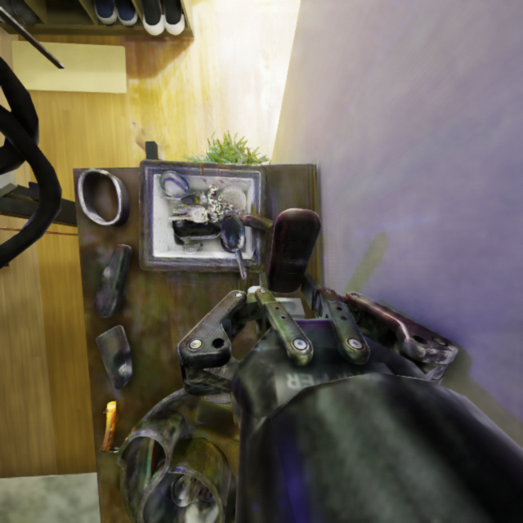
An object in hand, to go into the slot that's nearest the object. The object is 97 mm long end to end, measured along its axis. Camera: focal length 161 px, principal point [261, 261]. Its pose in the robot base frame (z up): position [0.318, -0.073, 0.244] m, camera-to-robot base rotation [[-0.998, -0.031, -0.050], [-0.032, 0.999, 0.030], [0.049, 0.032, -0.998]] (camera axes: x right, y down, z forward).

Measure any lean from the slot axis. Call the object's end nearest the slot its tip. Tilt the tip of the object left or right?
Right

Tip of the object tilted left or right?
Left

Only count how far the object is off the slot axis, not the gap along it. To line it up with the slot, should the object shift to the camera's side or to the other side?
the other side

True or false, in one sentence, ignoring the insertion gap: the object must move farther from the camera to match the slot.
True, it must move farther from the camera.

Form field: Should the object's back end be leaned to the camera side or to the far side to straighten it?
The back end should be leaned 8° to the far side.

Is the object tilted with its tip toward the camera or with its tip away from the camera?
It's tilted 8° with its tip away from the camera.

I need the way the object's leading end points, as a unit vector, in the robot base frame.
[0.00, 0.75, -0.66]

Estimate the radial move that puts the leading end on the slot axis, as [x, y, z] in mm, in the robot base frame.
[-3.6, -1.3, -2.0]
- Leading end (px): [281, 290]
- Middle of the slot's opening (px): [281, 305]
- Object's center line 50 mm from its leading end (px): [289, 258]
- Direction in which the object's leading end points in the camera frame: [-0.06, 0.73, 0.68]
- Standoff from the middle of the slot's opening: 28.5 mm
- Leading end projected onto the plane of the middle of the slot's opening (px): [279, 307]
